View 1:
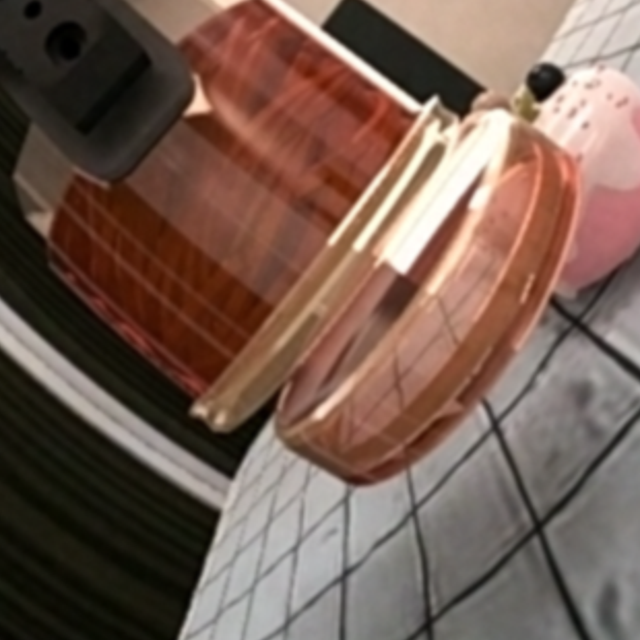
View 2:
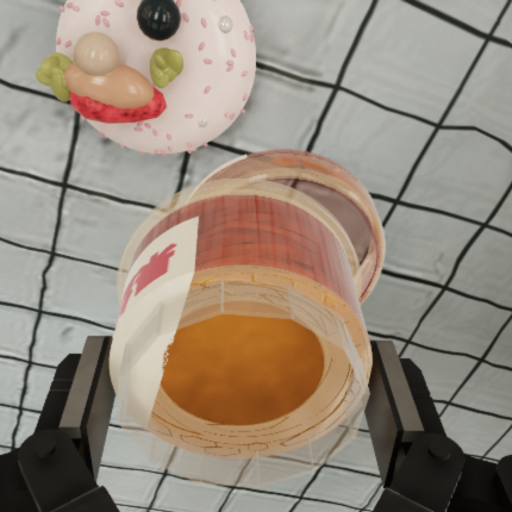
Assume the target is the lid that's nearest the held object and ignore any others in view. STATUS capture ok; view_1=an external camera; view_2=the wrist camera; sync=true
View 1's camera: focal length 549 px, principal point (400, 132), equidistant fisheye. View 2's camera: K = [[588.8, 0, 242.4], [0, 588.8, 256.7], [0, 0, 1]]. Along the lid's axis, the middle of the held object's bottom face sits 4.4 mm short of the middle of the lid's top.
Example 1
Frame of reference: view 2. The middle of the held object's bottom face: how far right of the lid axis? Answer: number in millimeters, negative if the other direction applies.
-15.4
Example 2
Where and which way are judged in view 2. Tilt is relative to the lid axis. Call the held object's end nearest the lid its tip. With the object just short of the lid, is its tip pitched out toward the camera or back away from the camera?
Back away from the camera
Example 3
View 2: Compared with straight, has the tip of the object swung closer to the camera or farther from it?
farther
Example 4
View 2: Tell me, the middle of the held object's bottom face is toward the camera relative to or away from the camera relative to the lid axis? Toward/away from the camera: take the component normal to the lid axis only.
away
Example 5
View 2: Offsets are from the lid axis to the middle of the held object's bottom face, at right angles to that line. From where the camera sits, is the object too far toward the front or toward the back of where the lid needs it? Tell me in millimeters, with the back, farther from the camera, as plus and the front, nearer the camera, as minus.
+3.6 mm
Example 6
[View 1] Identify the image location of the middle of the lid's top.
(381, 266)
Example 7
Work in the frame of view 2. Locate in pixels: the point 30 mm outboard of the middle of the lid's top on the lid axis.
(288, 320)
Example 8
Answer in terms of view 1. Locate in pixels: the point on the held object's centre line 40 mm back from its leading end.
(191, 156)
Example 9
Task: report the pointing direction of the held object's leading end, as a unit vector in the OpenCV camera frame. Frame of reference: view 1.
[0.78, 0.62, 0.03]
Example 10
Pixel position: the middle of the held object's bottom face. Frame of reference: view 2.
(239, 283)
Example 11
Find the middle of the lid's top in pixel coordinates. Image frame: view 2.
(281, 264)
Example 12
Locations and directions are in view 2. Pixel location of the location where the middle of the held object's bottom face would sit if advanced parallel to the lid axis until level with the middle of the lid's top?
(239, 275)
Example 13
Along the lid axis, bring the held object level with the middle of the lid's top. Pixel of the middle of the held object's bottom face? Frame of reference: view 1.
(354, 286)
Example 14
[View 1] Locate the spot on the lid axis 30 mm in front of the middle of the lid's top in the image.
(250, 172)
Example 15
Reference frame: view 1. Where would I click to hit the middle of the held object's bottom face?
(337, 274)
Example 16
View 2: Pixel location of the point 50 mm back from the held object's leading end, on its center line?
(241, 385)
